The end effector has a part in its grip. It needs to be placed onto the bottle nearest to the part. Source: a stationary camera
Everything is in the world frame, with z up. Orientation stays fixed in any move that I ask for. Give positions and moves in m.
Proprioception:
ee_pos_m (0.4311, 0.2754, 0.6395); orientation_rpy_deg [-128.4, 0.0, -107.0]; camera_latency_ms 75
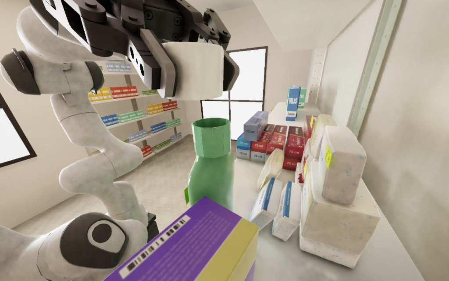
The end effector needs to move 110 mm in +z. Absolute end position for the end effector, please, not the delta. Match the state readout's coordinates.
(0.4311, 0.2754, 0.7495)
